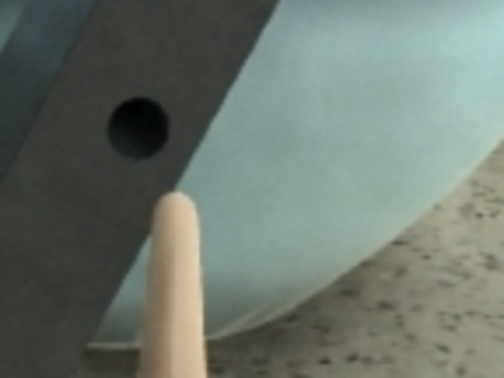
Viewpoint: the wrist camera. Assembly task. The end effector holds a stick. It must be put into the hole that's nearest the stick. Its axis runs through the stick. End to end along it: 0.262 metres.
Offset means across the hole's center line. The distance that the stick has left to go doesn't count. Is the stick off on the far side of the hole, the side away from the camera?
No
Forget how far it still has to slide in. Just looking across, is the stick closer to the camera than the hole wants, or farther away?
closer
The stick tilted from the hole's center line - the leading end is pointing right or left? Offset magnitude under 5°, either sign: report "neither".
right
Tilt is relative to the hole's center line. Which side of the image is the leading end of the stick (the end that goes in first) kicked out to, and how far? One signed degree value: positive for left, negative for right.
-8°
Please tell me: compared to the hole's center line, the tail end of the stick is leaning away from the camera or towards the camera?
towards
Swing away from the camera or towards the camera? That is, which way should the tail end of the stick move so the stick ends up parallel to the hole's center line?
away
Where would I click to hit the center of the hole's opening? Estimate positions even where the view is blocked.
(138, 128)
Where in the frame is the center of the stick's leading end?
(175, 205)
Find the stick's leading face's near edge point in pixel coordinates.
(168, 188)
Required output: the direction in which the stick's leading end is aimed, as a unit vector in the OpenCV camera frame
[0.01, -0.33, 0.94]
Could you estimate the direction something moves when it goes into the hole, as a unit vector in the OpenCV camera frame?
[-0.14, -0.34, 0.93]
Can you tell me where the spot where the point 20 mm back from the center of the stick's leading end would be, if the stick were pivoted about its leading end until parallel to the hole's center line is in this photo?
(214, 306)
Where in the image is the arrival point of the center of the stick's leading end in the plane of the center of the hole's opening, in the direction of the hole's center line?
(139, 113)
